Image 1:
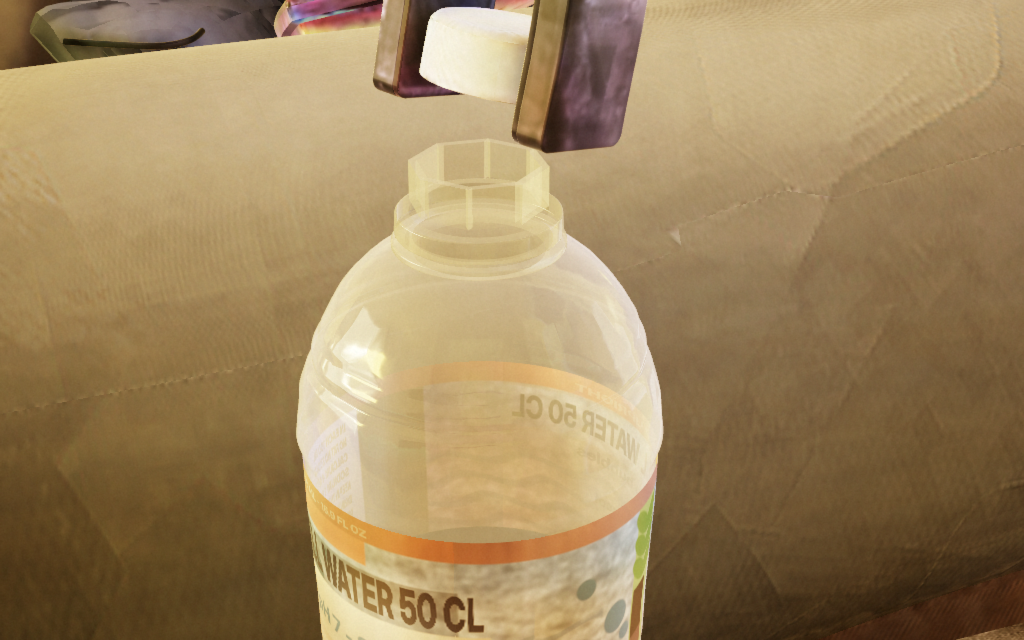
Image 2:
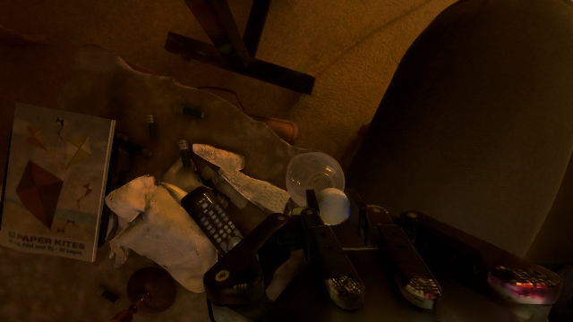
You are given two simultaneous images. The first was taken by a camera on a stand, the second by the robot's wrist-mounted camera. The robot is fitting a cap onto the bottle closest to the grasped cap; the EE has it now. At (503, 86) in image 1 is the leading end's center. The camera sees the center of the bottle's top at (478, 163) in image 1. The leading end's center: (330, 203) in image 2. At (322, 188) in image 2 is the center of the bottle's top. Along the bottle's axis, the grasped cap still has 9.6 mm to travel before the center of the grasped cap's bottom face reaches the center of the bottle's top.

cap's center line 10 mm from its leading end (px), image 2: (333, 209)
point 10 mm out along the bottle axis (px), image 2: (324, 191)
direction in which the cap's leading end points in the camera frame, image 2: [0.02, -0.26, 0.97]
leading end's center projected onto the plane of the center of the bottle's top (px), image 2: (328, 201)
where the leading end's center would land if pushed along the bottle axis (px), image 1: (503, 139)

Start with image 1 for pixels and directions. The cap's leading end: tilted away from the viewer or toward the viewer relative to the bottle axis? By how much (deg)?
toward, 8 degrees

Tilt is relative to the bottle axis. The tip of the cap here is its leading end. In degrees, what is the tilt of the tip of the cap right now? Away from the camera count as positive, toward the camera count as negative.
-8°

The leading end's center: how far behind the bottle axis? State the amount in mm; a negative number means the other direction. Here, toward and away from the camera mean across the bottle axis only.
11

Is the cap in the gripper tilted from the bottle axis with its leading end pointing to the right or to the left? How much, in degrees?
left, 10 degrees

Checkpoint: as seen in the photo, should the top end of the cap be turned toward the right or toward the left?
left

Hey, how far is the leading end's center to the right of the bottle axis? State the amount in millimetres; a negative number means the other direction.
4

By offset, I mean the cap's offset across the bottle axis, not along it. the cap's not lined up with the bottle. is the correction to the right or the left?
to the left

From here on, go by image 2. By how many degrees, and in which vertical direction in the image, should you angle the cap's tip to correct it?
13° down
